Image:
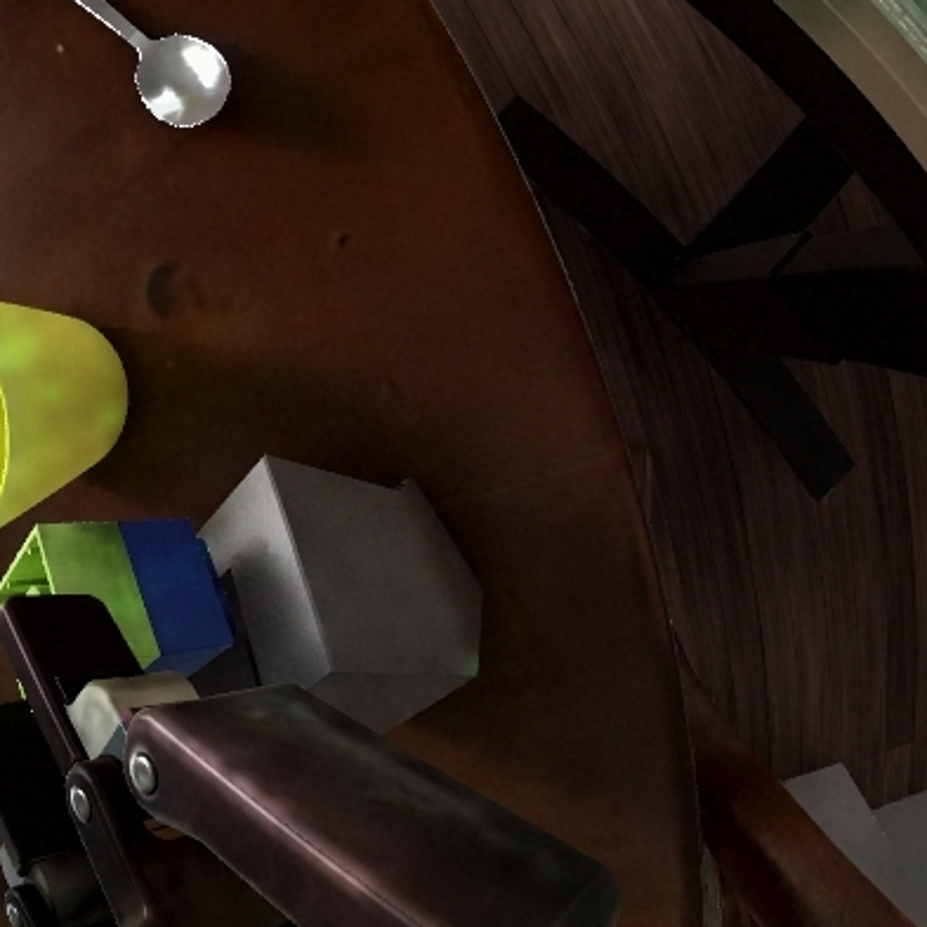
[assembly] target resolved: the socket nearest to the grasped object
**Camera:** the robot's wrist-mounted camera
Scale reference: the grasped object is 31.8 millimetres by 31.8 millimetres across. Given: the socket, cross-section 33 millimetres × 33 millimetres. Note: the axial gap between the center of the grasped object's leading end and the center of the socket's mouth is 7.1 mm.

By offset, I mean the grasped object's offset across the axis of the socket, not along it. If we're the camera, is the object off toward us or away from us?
toward us

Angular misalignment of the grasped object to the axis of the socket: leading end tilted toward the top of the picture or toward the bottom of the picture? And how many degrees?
up, 11 degrees

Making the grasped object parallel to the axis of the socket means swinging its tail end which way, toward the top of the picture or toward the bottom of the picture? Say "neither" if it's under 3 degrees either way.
up

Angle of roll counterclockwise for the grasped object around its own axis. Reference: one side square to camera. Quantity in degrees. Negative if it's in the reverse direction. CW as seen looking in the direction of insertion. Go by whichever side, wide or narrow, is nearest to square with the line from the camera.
21

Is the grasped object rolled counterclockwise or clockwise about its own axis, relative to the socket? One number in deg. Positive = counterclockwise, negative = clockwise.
-5

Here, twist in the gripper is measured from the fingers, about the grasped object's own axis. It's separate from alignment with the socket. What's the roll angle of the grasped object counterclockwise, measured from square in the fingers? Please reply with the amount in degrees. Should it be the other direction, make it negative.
-19

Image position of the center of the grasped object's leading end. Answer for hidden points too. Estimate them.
(193, 606)

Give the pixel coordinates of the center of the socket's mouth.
(210, 656)

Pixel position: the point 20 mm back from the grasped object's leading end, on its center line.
(122, 614)

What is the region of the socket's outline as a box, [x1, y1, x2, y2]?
[168, 566, 262, 741]

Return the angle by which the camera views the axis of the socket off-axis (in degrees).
57 degrees

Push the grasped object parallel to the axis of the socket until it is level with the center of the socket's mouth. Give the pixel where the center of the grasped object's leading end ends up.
(217, 608)

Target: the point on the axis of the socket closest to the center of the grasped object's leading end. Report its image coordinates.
(186, 655)

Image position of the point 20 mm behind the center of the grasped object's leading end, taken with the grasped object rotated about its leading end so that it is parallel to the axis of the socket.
(120, 598)
